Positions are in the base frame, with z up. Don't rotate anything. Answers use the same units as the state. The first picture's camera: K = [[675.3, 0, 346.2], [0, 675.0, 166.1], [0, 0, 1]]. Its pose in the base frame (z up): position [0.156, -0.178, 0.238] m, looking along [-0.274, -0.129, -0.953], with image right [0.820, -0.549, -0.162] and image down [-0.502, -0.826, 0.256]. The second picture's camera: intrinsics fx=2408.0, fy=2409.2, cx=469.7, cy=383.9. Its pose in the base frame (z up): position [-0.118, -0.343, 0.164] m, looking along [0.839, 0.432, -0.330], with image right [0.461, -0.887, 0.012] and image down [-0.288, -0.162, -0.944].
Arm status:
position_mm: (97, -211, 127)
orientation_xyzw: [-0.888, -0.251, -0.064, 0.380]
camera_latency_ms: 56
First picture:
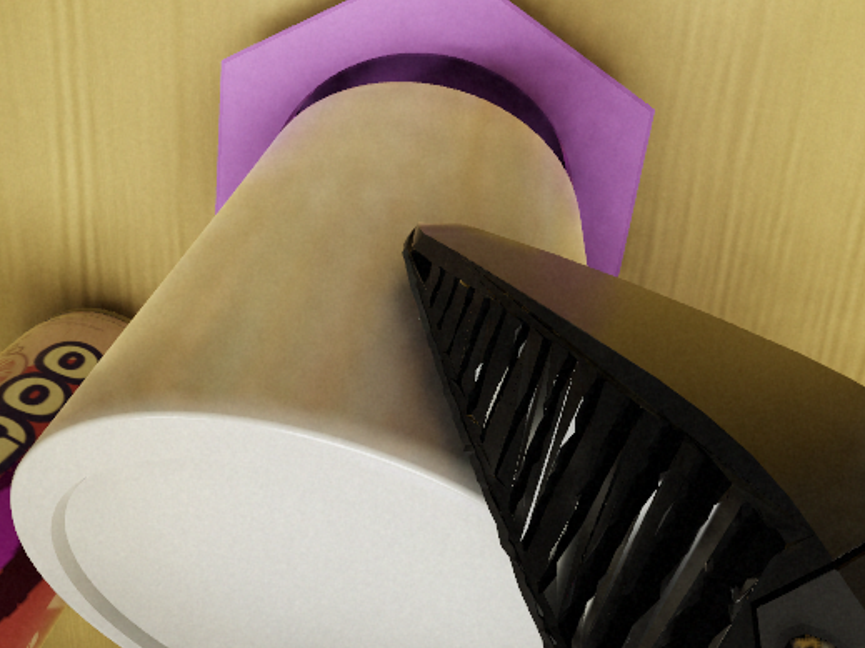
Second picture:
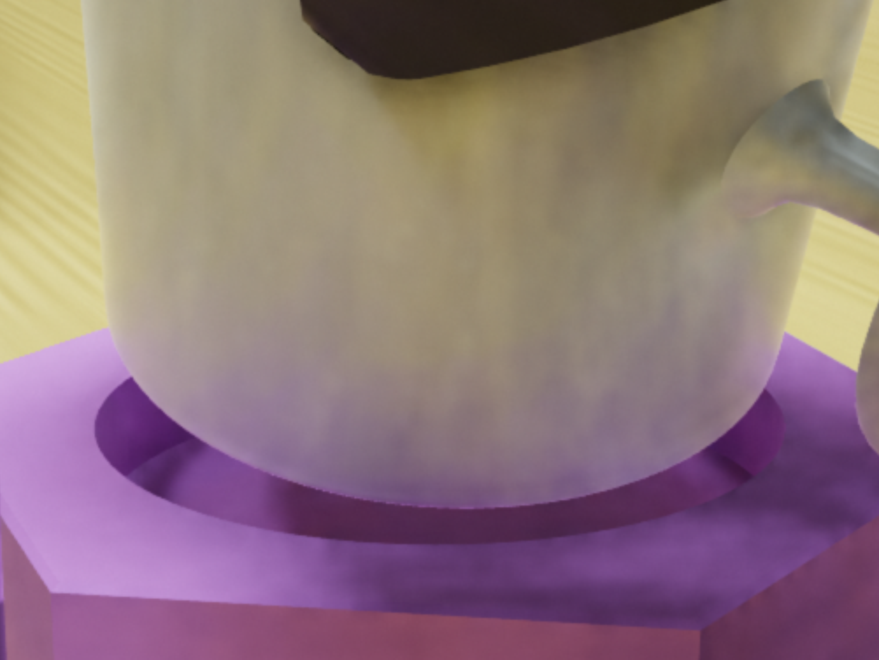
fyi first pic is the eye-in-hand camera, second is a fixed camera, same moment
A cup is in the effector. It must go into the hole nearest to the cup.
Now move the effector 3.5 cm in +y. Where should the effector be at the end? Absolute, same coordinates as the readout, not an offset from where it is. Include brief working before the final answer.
Now at (97, -211, 127)
Move by (0, 35, 0)
x: 97 + 0 = 97
y: -211 + 35 = -176
z: 127 + 0 = 127
Answer: (97, -176, 127)
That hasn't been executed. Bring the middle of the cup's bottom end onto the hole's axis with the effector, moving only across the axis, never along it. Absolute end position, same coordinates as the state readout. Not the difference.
(97, -211, 127)
